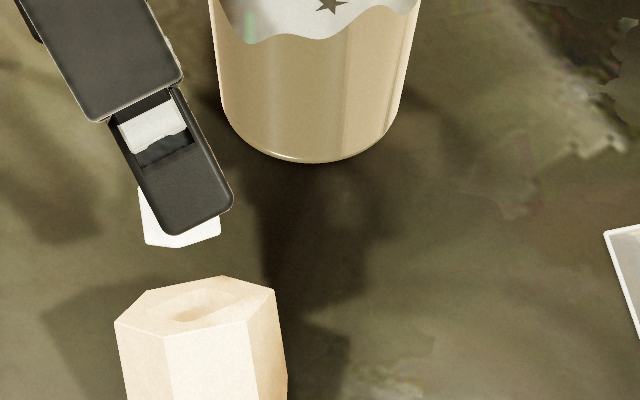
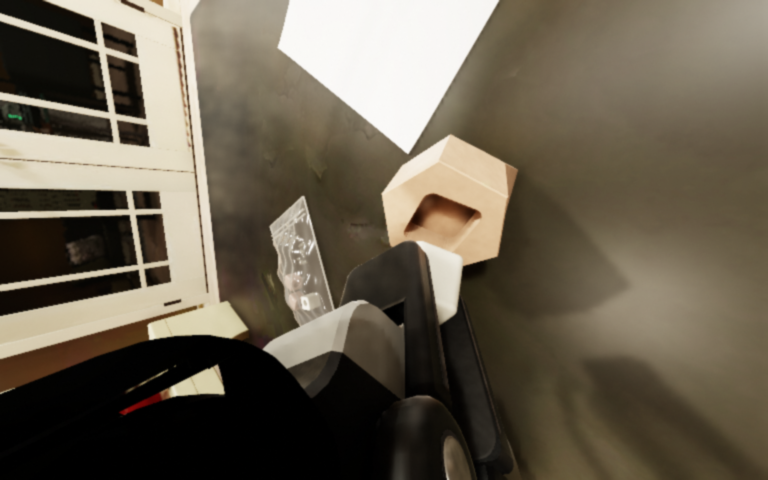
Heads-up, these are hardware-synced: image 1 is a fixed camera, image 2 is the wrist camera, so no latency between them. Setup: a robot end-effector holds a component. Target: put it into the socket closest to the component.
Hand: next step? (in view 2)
Swing the component's rear end 4 degrees closer to the camera, pivoting on its leading end. Then guide it straight in.
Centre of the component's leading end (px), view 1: [183, 239]
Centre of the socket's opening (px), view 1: [194, 304]
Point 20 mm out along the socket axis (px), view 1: [183, 239]
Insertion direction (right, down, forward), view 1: [0.14, 0.94, 0.31]
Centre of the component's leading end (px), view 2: [427, 263]
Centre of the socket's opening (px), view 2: [439, 225]
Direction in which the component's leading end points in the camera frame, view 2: [0.32, -0.66, 0.68]
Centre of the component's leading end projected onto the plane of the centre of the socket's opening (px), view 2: [438, 225]
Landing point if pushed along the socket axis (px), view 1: [194, 304]

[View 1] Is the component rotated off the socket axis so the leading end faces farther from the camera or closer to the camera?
Closer

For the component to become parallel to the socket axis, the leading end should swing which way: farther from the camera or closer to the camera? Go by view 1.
Farther

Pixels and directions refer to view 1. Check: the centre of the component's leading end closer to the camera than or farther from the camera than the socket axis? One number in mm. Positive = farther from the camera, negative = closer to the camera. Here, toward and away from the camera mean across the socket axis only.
-0.1
